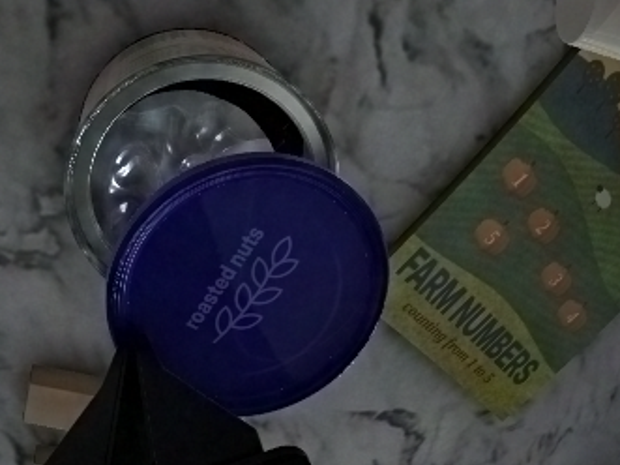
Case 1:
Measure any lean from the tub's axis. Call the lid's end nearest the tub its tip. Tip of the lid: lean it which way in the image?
Right

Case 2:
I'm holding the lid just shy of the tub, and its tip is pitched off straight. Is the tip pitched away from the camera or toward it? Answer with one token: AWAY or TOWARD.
AWAY

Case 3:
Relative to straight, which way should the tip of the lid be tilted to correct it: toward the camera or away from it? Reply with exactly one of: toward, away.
toward

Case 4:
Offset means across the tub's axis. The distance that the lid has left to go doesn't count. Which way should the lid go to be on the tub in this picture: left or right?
left

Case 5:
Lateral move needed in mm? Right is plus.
-4.3 mm

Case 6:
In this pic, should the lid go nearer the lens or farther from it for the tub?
Nearer
